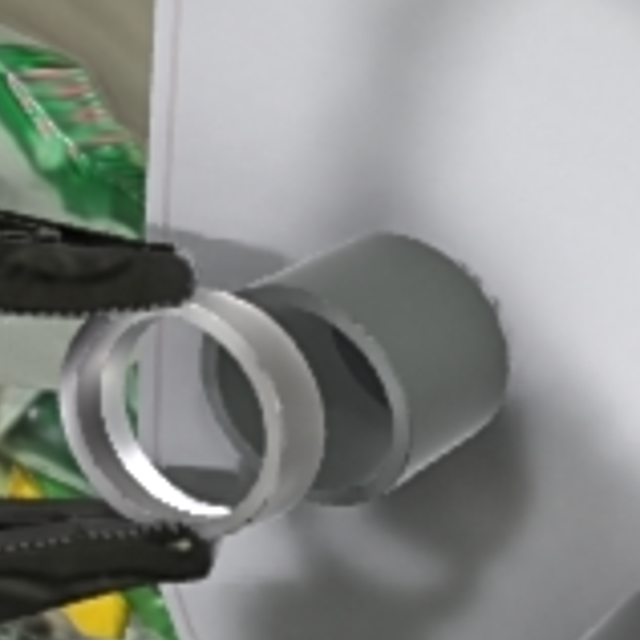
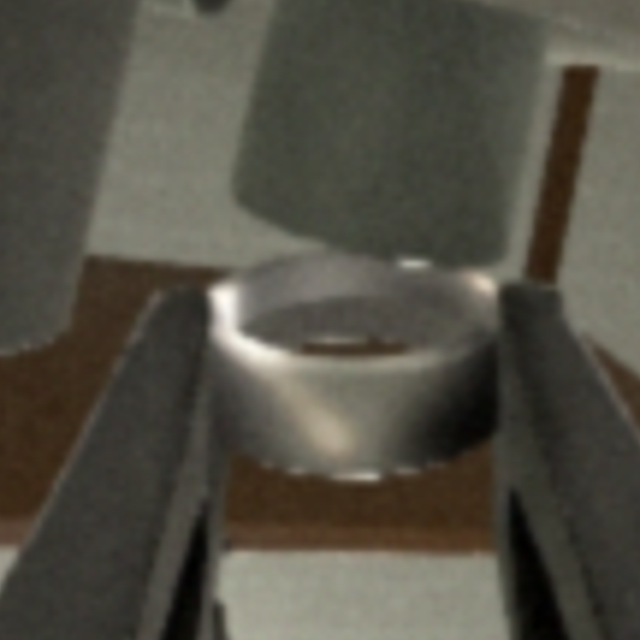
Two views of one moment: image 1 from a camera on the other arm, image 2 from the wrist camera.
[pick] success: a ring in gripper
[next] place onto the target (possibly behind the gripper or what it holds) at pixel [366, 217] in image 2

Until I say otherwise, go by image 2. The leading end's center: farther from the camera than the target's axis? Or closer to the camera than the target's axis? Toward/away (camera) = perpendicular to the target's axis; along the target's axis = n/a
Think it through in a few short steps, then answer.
Image 2: leading end at (354, 300), target at (366, 217)
Image 1: leading end at (216, 410), target at (303, 400)
Let g be the gap along the axis, d the offset away from image 2's camera, and s the offset to the right in image 2
s ≈ 0.4 mm
In image 2 it looks 6.7 mm out along the axis: 0.97 g - 0.23 d = 6.7
In image 1 it looks 8.3 mm out along the axis: 0.67 g - 0.67 d - 0.32 s = 8.3
Solving: g = 5.1 mm, d = -7.4 mm
So: Closer
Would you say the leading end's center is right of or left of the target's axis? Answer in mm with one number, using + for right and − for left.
0.4
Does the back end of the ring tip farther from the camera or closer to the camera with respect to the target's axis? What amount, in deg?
4 degrees farther
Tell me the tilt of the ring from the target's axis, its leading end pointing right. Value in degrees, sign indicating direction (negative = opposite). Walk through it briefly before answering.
Leading end at (354, 300)
10 mm back along its center line: (354, 420)
If it were straight, that would be at (328, 420)
The difference has a component of 26.0 px right
At about 11.98 px/mm, that's 26.0 / 11.98 = 2.2 mm
Its back end leans asin(2.2 / 10) = 13° that way, so its leading end points left
So: -13
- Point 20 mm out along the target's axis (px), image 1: (186, 467)
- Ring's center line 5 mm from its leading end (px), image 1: (187, 416)
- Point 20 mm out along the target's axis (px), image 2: (319, 440)
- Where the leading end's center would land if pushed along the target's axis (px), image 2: (367, 239)
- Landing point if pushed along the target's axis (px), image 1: (245, 394)
